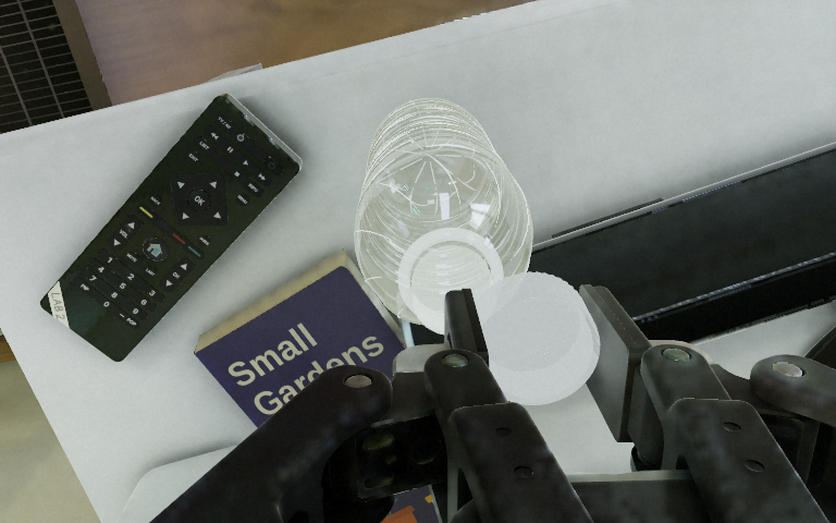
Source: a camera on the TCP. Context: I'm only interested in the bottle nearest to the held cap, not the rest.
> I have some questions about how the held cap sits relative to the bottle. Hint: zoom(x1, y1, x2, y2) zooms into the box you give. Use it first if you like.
zoom(350, 100, 680, 430)
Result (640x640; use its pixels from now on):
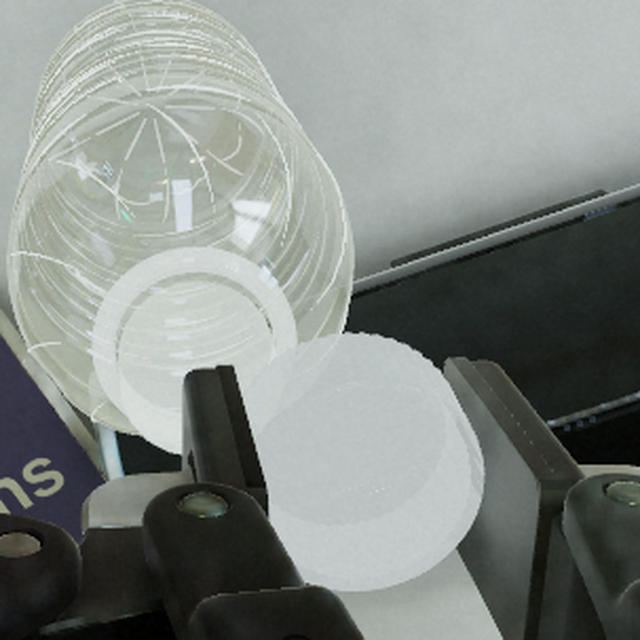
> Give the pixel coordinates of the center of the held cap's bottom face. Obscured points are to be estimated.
(344, 437)
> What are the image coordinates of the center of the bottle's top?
(201, 384)
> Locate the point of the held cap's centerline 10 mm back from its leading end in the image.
(358, 477)
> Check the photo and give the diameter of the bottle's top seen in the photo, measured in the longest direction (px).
165 px
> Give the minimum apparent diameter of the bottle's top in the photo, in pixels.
148 px
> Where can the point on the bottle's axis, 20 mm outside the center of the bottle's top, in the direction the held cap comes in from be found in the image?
(212, 447)
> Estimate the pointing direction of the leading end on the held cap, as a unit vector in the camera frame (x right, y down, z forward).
[-0.02, -0.38, 0.92]
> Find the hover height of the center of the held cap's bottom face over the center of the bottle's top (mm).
26.5 mm
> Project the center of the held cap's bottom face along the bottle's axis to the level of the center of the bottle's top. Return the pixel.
(311, 354)
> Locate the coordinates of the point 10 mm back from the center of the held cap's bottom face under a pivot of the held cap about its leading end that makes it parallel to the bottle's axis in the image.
(358, 476)
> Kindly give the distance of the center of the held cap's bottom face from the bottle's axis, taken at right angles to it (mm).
16.6 mm
